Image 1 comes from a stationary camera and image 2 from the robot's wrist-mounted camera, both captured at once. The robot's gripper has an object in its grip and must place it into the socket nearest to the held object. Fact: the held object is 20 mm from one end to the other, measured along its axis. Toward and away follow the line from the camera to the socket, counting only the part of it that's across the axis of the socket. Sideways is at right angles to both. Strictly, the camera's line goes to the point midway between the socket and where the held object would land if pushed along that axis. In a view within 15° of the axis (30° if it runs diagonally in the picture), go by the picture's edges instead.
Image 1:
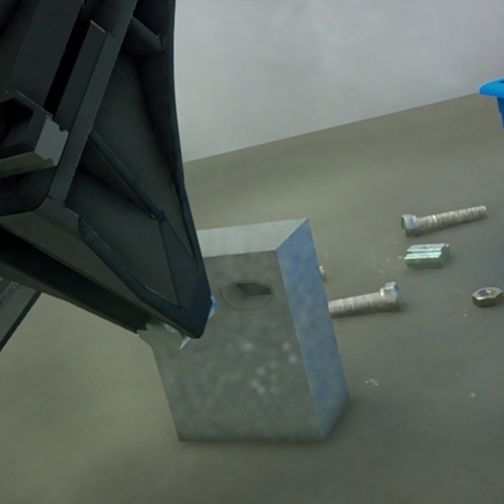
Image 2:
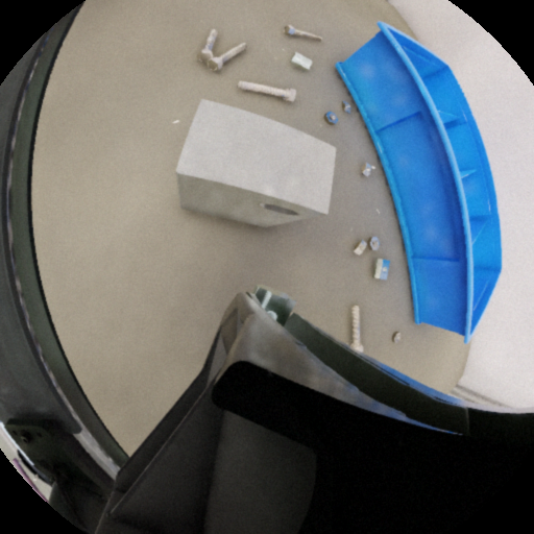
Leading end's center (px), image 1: (195, 301)
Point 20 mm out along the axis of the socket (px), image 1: (224, 318)
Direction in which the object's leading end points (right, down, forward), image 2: [0.43, -0.90, -0.12]
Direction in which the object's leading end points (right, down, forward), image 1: [0.51, -0.53, 0.68]
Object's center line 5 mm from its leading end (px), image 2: (271, 302)
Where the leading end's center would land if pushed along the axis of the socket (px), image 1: (238, 261)
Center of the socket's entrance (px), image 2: (279, 209)
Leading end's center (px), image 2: (276, 292)
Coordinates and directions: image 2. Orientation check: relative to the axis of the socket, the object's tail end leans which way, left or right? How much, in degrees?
Left, 15 degrees
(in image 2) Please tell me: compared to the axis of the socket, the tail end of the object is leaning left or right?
Left
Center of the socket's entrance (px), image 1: (247, 294)
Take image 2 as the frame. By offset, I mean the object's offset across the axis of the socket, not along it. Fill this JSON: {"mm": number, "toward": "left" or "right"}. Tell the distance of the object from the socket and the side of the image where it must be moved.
{"mm": 5.2, "toward": "left"}
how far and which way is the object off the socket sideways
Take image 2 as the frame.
5.2 mm right
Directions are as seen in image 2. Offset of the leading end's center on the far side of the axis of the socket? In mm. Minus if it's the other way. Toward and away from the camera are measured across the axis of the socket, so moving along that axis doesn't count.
-12.1
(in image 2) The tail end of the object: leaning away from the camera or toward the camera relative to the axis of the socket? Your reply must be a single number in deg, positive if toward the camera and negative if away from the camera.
-5
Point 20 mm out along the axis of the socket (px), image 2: (271, 252)
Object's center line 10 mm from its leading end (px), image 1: (177, 319)
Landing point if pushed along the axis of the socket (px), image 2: (292, 205)
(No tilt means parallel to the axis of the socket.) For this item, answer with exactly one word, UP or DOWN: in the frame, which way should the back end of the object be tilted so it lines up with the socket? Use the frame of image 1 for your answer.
UP
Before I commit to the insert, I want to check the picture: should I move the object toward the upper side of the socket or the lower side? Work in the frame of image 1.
Move it toward the lower side in the picture.
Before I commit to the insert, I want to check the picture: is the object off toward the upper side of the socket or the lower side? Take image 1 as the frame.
It's off toward the upper side in the picture.
